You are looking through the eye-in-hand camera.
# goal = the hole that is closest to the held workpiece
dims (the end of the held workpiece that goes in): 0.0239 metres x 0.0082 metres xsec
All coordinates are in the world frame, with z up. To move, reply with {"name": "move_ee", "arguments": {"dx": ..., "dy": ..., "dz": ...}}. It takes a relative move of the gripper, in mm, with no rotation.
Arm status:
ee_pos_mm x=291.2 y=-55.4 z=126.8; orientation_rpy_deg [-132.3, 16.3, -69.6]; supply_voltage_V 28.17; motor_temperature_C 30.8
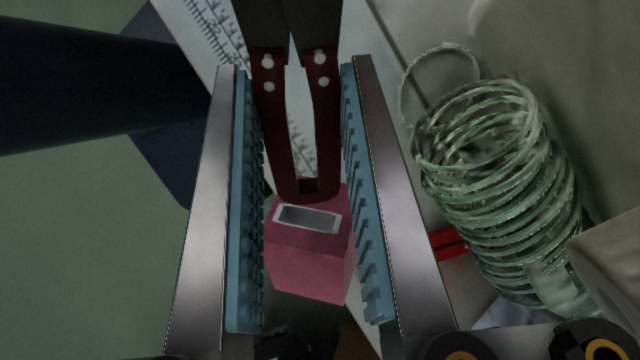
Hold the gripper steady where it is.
{"name": "move_ee", "arguments": {"dx": 0.0, "dy": 0.0, "dz": 0.0}}
